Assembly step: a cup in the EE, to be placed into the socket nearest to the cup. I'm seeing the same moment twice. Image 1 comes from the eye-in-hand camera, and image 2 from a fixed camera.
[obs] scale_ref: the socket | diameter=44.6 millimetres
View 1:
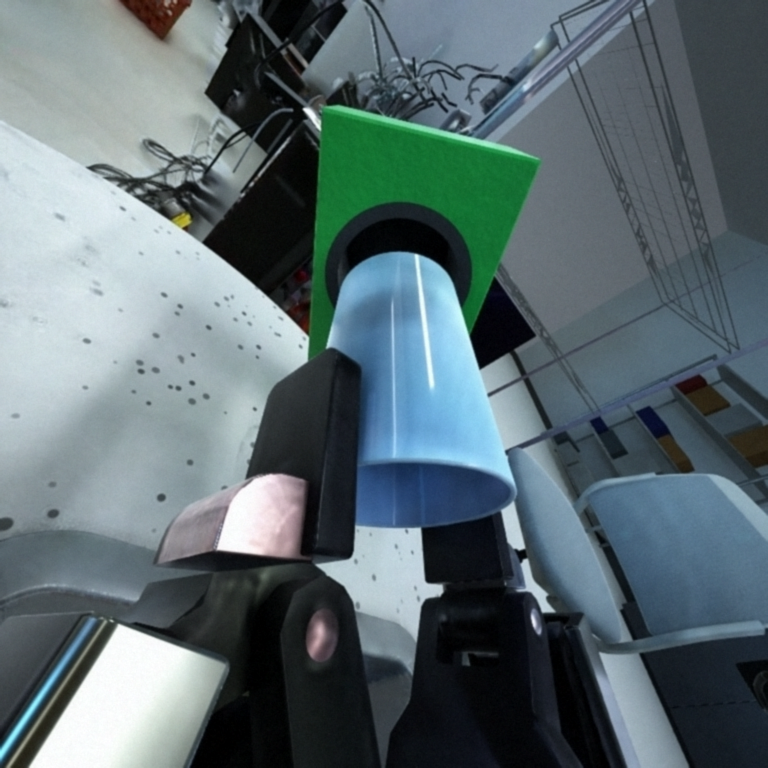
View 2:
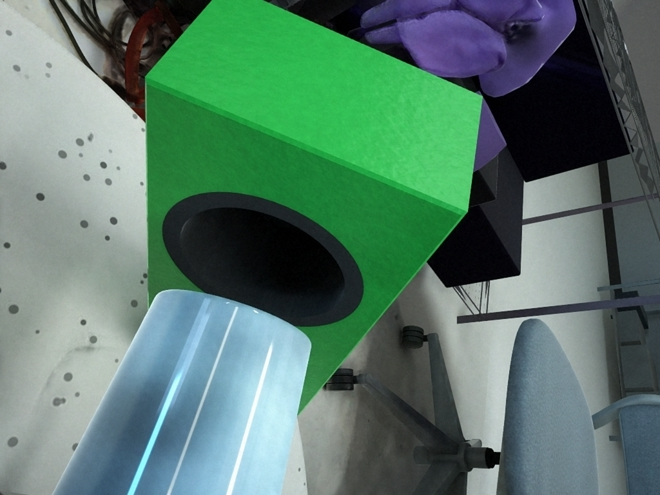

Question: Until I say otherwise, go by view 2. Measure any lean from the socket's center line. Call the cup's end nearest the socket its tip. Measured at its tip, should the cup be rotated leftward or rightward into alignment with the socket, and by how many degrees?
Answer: Rightward, 4°

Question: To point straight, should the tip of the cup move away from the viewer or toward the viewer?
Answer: away

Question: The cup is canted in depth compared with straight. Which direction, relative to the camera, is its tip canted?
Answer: Toward the camera

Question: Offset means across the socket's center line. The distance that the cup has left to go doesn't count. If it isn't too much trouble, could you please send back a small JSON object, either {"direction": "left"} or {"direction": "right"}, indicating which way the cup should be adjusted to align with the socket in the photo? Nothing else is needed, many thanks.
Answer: {"direction": "right"}

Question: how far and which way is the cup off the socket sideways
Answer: 0.7 mm left

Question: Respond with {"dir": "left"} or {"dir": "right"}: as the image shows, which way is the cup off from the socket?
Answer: {"dir": "left"}
